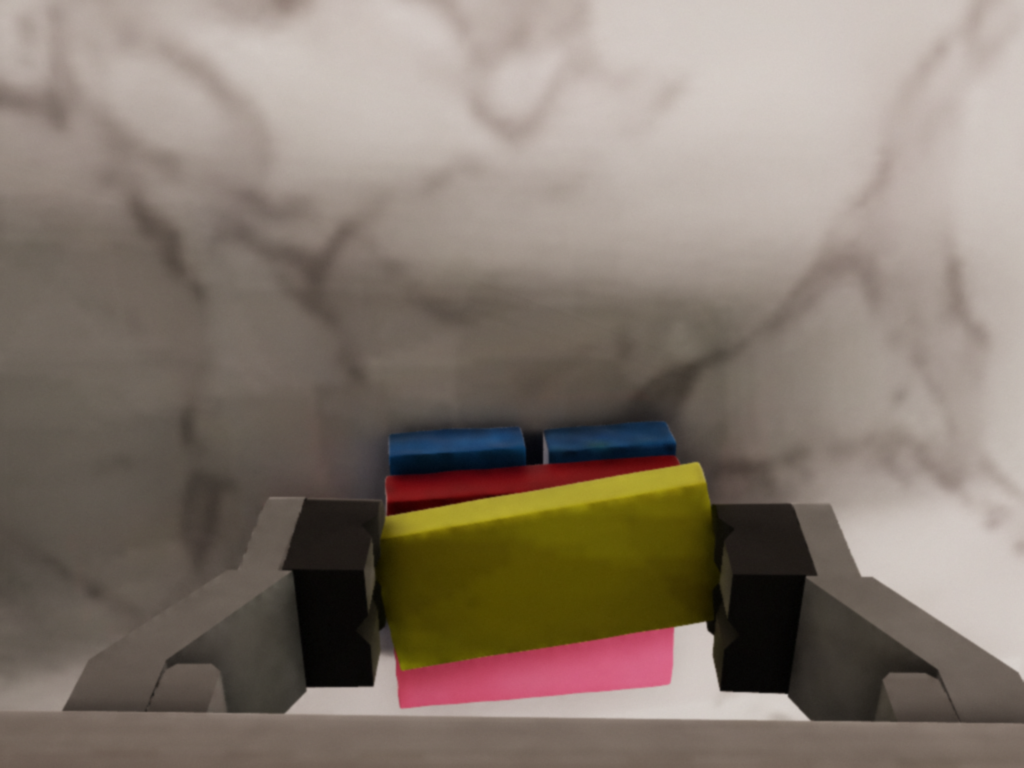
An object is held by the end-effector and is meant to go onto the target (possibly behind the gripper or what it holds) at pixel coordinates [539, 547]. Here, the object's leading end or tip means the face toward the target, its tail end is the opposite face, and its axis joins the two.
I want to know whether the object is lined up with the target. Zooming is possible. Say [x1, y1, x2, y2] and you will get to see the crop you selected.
[280, 168, 880, 768]
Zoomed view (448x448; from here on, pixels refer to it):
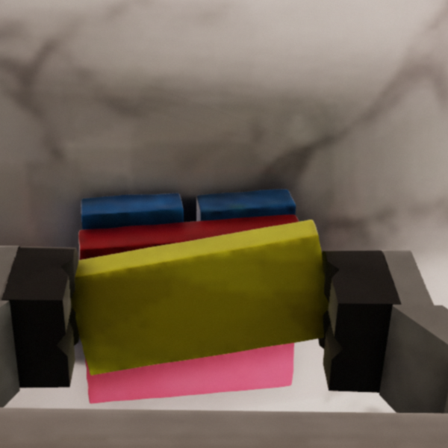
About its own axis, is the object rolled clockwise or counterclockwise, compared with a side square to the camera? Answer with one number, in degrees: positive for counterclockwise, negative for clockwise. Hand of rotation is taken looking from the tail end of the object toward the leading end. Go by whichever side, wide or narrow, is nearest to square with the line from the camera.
10.1
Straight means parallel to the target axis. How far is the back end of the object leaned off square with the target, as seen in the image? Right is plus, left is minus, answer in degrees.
-5.8°
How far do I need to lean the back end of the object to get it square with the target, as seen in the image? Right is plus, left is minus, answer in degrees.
5.8°
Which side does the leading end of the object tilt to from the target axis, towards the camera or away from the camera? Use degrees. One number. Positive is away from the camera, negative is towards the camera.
9.8
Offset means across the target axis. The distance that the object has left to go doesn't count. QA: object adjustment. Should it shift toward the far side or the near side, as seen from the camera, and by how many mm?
Far side, 7.4 mm
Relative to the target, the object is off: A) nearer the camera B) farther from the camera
A
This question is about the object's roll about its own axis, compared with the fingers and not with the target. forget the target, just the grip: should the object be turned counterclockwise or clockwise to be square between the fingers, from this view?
clockwise
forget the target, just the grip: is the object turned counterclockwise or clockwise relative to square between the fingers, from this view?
counterclockwise
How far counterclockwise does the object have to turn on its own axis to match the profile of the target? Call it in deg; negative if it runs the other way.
-10.0
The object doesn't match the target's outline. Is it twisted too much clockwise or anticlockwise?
anticlockwise
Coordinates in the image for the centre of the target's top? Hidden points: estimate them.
(193, 283)
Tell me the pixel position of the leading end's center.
(200, 288)
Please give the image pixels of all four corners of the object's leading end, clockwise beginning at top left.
(68, 261), (313, 218), (329, 316), (94, 354)
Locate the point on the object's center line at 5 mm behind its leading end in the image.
(200, 302)
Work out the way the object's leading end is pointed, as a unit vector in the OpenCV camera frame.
[0.02, -0.33, 0.94]
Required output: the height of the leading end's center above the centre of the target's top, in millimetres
12.0 mm
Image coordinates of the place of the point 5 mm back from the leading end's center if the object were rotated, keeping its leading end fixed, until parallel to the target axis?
(204, 306)
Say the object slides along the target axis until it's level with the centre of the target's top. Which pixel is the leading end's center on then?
(191, 251)
